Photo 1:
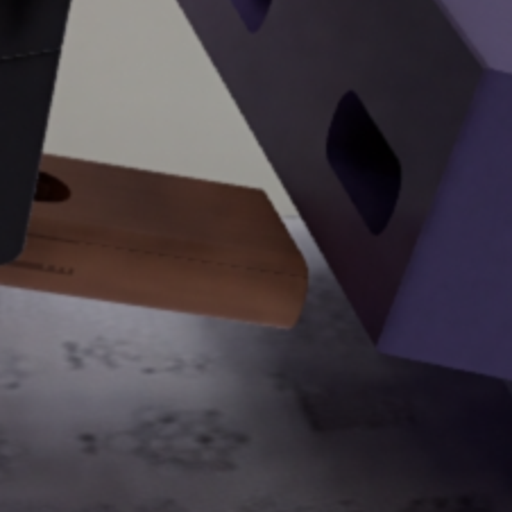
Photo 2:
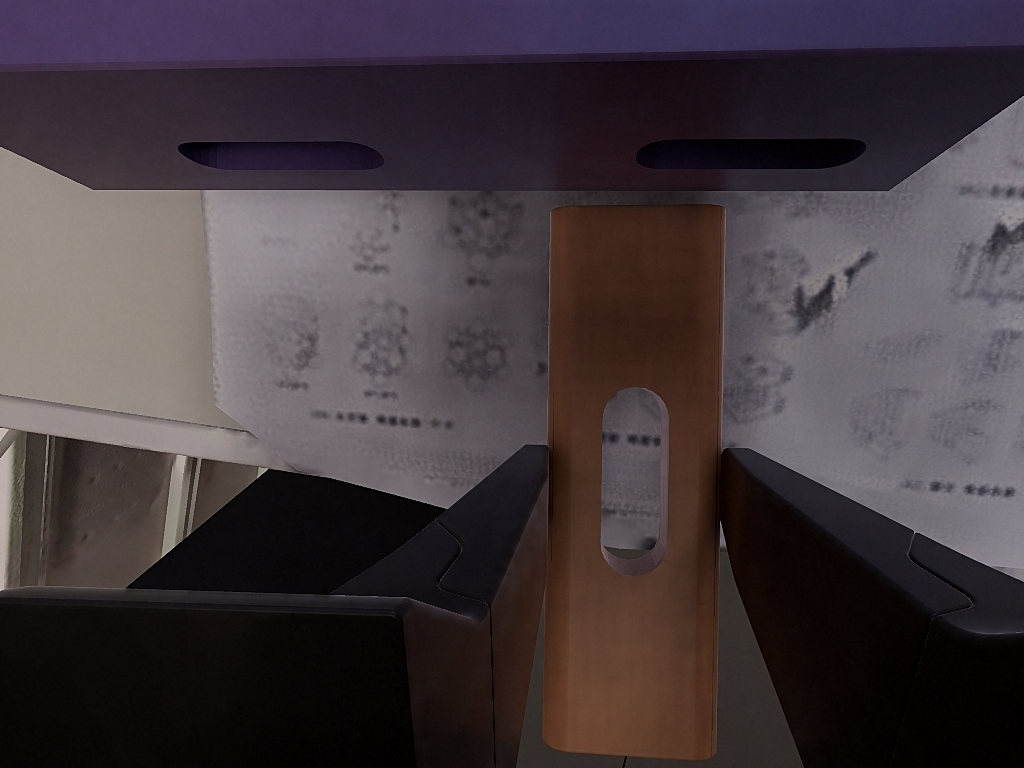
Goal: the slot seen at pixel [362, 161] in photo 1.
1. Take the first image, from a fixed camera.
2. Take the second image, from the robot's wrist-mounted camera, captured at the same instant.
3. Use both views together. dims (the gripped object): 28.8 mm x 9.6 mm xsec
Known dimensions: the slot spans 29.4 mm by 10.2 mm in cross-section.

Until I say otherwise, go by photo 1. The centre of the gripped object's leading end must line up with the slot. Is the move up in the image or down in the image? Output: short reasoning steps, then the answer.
Leading end at [274, 257], slot at [362, 161]
Gap along the axis ≈ 1.5 mm
Pushed straight in, it lands at [285, 260]
Its miss has a component of 113.4 px down in the image
Scale that way ≈ 7.79 px/mm
Offset = 113.4 / 7.79 = 14.6 mm
Answer: Up
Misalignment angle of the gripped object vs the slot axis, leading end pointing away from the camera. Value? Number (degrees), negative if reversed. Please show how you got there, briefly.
If it were straight, the gripped object would be seen about 69° from end-on
It's seen about 70° from end-on
Its rear end leans 70 - 69 = 1° farther from the camera, so its leading end points closer to the camera
Answer: -1
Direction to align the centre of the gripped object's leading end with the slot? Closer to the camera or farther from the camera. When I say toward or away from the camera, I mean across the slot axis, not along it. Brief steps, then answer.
Photo 1: leading end at [274, 257], slot at [362, 161]
Photo 2: leading end at [636, 212], slot at [746, 154]
Let g be the gap along the axis, d the offset away from photo 1's camera, and s the offset downward in photo 1
s ≈ 14.6 mm
In photo 1 it looks 8.3 mm out along the axis: 0.93 g + 0.37 d - 0.01 s = 8.3
In photo 2 it looks -17.3 mm across the axis (right is positive): -0.99 d + 0.12 s = -17.3
Solving: g = 1.4 mm, d = 19.2 mm
Answer: Closer
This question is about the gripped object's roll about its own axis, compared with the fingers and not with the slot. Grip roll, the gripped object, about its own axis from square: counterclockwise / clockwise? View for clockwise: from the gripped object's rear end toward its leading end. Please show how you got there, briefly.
Across its leading end, its midline runs from [264, 290] to [284, 225]
Square in the fingers, that would run from [263, 289] to [285, 225]
So it's rolled about 2° counterclockwise
Answer: Counterclockwise
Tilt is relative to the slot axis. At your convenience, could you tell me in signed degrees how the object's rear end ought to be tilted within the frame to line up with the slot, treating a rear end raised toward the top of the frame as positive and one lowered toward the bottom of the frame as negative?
+3°
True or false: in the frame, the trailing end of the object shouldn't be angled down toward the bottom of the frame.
True
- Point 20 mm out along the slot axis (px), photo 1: [216, 127]
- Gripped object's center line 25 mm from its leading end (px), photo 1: [91, 228]
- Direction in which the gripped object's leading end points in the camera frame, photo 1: [0.89, 0.16, 0.44]
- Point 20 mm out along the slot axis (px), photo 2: [744, 302]
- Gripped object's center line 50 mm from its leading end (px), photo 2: [631, 509]
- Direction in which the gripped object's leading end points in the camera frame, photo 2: [0.01, -1.00, -0.01]
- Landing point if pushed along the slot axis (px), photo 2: [636, 203]
